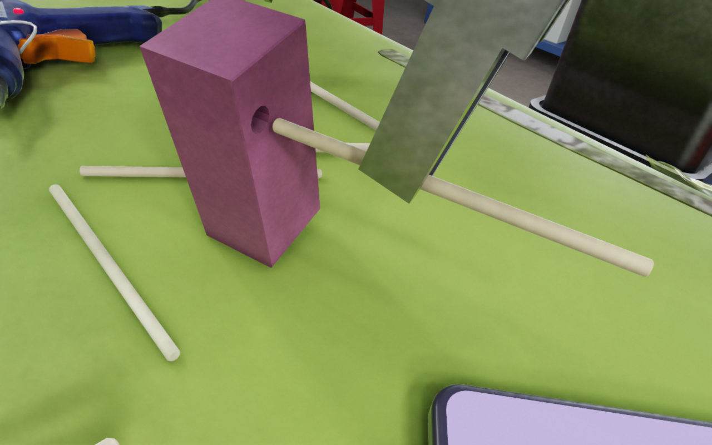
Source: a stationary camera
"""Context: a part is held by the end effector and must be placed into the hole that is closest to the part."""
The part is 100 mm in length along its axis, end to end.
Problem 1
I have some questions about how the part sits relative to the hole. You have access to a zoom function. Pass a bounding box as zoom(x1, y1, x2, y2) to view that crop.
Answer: zoom(220, 50, 370, 200)
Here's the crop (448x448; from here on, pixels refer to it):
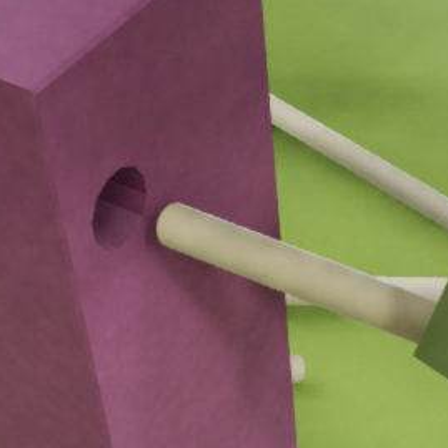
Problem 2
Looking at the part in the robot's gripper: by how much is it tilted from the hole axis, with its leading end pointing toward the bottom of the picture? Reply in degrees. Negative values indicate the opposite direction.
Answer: 0
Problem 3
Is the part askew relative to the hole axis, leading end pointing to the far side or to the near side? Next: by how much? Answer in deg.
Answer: 1° to the near side
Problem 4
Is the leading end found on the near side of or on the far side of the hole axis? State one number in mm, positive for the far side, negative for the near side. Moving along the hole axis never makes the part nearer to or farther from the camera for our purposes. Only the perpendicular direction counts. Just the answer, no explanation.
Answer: +3.6
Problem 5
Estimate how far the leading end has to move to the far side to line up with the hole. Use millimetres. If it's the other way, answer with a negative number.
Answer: -3.6
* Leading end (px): [166, 222]
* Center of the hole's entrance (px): [119, 208]
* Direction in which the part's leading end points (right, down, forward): [-0.88, -0.38, 0.30]
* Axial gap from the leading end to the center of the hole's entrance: 2.9 mm
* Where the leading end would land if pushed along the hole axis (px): [141, 212]
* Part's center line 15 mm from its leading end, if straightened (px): [303, 276]
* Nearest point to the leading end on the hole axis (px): [145, 219]
